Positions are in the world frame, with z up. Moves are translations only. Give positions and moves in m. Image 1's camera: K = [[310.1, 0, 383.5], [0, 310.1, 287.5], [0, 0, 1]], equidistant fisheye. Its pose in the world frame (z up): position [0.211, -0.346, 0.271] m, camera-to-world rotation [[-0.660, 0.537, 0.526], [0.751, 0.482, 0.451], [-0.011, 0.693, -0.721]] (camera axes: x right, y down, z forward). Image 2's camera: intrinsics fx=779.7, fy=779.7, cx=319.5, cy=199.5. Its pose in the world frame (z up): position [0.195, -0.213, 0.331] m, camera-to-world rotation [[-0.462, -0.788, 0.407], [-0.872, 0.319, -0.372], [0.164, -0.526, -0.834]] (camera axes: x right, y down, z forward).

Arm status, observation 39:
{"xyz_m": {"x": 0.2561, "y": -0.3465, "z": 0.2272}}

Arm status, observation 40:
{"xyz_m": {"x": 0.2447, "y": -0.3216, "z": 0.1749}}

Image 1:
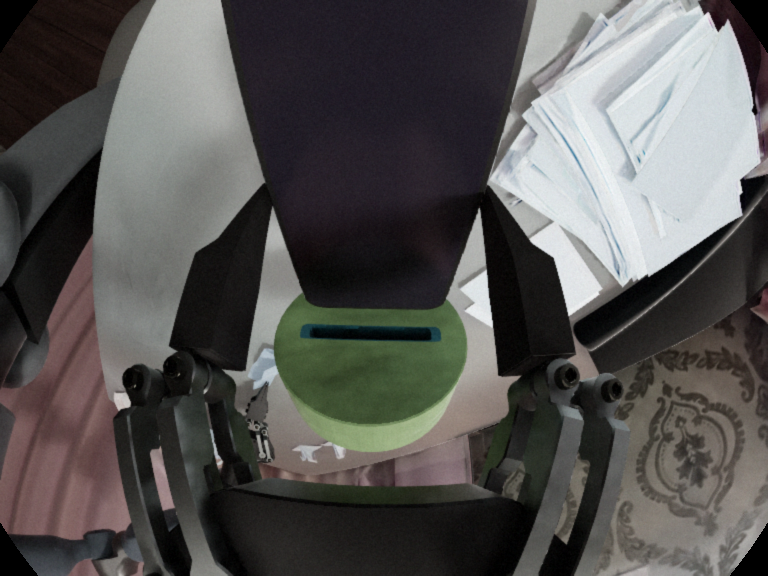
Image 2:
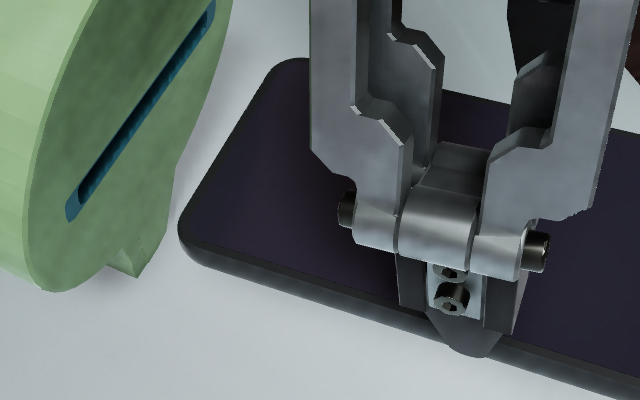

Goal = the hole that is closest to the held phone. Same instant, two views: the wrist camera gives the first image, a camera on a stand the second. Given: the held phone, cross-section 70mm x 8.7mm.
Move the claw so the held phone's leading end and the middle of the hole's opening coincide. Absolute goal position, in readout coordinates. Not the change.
{"x": 0.2658, "y": -0.3076, "z": 0.1750}
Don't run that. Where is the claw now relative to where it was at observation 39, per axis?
{"x": -0.0114, "y": 0.0249, "z": -0.0523}
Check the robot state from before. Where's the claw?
{"x": 0.2447, "y": -0.3216, "z": 0.1749}
